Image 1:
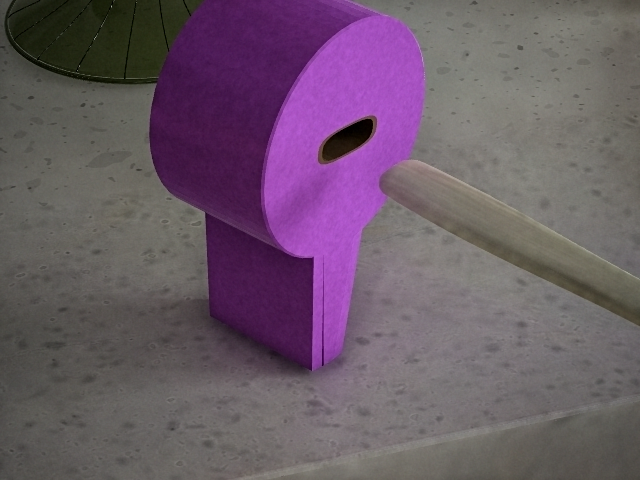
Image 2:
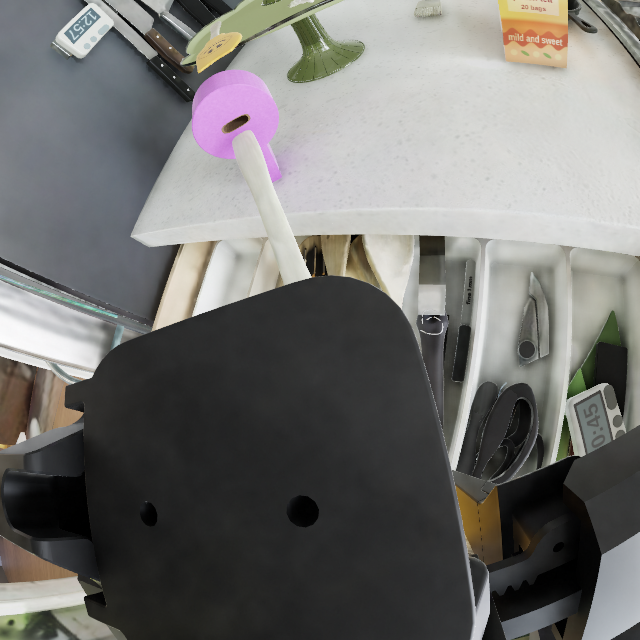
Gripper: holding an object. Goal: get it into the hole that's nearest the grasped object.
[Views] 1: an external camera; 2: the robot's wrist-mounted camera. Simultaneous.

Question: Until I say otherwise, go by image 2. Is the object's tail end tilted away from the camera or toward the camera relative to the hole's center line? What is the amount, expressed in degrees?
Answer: 5 degrees away
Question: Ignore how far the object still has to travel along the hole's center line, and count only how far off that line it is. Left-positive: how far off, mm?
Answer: -2 mm
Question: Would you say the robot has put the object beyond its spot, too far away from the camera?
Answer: Yes
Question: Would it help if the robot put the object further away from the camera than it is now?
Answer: No
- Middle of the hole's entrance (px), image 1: x=347, y=139
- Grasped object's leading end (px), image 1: x=390, y=171
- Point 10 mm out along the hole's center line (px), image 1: x=375, y=152
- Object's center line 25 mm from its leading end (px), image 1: x=463, y=210
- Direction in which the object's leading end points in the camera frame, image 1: [-0.78, -0.45, 0.45]
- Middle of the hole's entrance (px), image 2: x=235, y=123
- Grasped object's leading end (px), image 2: x=241, y=134
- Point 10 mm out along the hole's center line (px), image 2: x=236, y=129
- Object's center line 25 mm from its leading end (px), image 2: x=247, y=151
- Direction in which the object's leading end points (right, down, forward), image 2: [-0.34, -0.87, 0.35]
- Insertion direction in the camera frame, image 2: [-0.28, -0.86, 0.43]
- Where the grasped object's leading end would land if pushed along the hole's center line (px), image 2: x=239, y=126
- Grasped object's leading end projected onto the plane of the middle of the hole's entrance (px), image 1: x=348, y=151
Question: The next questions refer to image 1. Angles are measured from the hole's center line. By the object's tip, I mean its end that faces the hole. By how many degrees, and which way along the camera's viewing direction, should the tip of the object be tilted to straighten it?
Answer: 4° away from the camera
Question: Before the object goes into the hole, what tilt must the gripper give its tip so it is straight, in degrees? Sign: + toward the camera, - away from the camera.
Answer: -4°
